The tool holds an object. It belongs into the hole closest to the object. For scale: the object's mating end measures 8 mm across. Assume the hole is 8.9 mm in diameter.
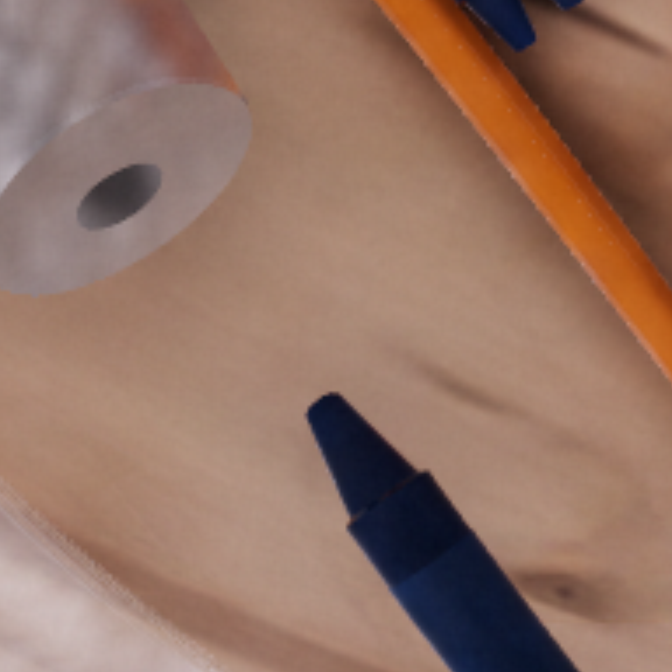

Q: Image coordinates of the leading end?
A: (319, 401)

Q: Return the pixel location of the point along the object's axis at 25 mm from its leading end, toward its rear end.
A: (505, 658)

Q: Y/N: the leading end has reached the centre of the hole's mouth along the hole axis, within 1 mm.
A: no

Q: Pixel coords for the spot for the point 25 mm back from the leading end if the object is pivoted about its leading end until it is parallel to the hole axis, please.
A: (508, 658)

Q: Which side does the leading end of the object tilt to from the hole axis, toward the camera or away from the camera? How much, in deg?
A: toward, 1.4°

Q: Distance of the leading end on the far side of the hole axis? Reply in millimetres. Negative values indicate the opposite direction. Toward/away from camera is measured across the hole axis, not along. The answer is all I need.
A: -4

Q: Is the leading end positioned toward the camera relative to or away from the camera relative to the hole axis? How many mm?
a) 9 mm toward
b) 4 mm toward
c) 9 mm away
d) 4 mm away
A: b

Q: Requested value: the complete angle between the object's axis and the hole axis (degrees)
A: 1.5°
